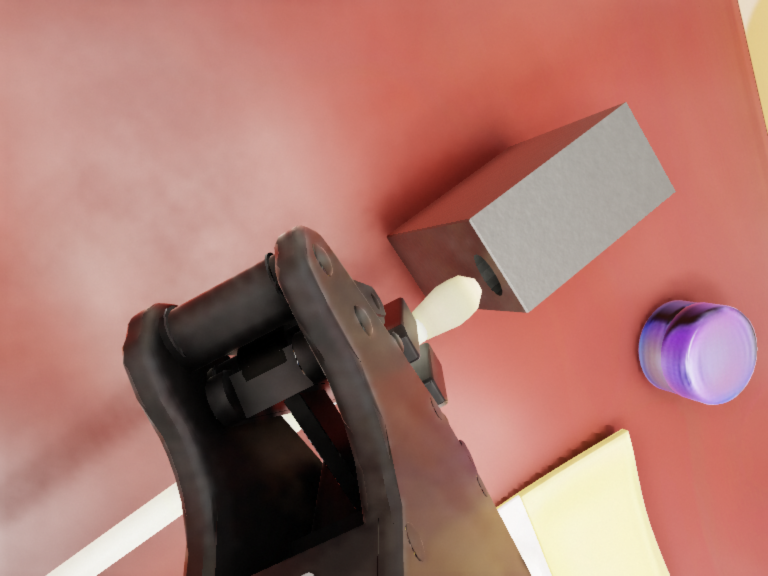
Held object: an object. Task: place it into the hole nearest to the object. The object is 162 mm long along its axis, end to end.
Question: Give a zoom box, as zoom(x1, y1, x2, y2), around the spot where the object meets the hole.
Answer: zoom(400, 230, 520, 350)
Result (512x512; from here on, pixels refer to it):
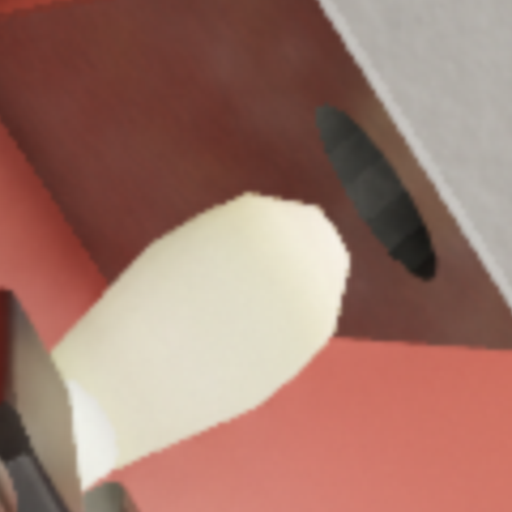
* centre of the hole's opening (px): [376, 193]
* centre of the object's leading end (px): [330, 235]
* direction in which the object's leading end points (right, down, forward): [0.81, -0.56, 0.20]
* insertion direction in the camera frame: [0.77, -0.58, 0.26]
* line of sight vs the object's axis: 72°
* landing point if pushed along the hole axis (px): [379, 197]
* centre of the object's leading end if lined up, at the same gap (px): [327, 231]
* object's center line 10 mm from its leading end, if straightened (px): [196, 340]
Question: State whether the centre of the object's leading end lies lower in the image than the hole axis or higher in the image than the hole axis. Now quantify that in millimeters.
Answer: 0.2 mm lower
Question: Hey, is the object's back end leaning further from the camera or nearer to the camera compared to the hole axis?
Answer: further
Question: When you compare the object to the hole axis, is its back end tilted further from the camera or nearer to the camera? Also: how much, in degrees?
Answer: 3° further
